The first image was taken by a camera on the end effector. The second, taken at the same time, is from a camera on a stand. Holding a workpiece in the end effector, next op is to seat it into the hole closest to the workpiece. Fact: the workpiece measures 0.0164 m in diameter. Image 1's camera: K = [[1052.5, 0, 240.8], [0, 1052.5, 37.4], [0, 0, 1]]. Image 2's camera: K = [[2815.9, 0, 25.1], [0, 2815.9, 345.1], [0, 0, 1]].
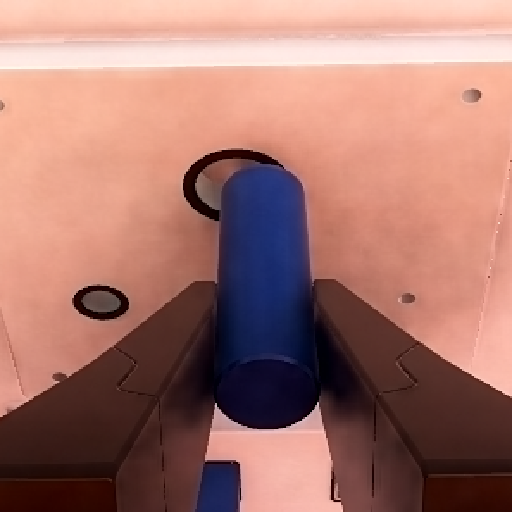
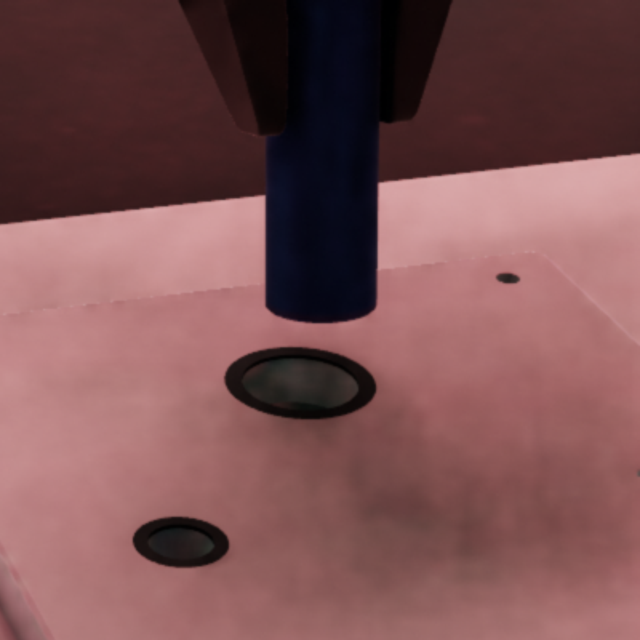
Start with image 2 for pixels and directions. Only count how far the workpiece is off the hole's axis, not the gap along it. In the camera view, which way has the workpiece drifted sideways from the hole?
To the right
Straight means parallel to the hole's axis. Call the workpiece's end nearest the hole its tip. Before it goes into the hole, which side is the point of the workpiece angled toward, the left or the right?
It's angled toward the right.
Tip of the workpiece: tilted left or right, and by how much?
Right by 4°
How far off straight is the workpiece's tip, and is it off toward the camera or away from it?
9°, toward the camera
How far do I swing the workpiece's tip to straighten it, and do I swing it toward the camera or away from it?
9°, away from the camera
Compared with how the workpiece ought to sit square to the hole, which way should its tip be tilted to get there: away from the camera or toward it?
Away from the camera
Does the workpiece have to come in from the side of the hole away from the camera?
Yes
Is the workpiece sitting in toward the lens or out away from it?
out
